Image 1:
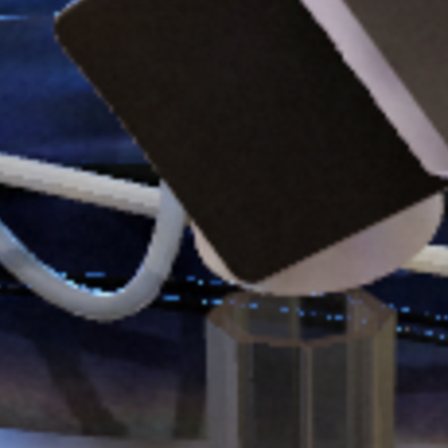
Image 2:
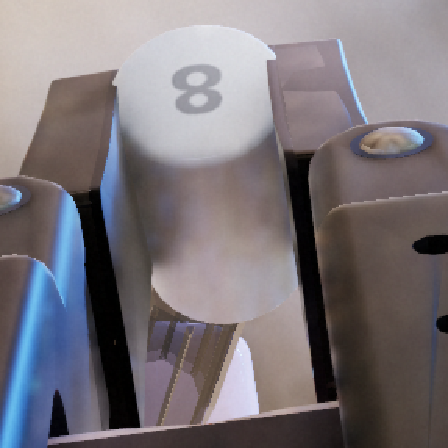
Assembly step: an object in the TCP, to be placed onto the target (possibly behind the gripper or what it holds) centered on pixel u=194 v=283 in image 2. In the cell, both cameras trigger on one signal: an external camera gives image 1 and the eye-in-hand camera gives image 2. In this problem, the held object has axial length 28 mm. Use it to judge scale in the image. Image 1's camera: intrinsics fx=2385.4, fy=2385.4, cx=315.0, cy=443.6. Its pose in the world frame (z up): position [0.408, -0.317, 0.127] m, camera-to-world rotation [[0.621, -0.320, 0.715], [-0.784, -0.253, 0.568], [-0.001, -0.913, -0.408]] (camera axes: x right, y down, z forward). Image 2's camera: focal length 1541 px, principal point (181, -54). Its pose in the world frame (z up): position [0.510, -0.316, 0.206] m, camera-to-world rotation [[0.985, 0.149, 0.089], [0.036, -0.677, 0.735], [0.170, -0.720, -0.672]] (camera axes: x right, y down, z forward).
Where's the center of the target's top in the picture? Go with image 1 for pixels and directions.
(300, 313)
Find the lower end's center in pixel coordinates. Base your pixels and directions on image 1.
(319, 223)
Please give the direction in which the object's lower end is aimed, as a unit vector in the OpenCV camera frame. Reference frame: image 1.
[0.14, 0.77, 0.63]
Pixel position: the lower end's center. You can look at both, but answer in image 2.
(227, 251)
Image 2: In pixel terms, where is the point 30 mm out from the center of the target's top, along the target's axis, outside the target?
(248, 104)
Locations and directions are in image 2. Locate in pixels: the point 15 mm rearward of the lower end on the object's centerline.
(211, 168)
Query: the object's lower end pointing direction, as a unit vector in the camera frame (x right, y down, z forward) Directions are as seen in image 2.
[0.13, 0.70, 0.71]
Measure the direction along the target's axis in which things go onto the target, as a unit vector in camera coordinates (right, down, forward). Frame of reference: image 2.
[-0.17, 0.72, 0.67]
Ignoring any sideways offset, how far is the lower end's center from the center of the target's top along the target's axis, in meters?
0.0061 m
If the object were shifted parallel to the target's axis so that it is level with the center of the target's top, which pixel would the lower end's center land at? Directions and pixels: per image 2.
(216, 284)
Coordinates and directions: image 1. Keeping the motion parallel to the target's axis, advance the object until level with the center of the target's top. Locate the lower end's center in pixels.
(319, 302)
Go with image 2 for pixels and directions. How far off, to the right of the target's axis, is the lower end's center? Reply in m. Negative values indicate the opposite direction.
0.0024
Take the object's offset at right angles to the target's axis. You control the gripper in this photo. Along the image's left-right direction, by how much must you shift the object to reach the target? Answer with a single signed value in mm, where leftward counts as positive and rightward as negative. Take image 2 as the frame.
+2.4 mm
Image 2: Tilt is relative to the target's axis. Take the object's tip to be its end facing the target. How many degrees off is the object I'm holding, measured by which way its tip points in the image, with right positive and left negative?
16°
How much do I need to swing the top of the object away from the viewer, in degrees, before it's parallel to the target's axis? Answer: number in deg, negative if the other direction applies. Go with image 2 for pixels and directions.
7
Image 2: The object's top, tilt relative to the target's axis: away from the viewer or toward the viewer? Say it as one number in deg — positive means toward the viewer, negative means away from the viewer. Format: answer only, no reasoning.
7
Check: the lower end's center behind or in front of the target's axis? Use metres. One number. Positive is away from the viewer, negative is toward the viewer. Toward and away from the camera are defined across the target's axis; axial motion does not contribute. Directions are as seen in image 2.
0.0009
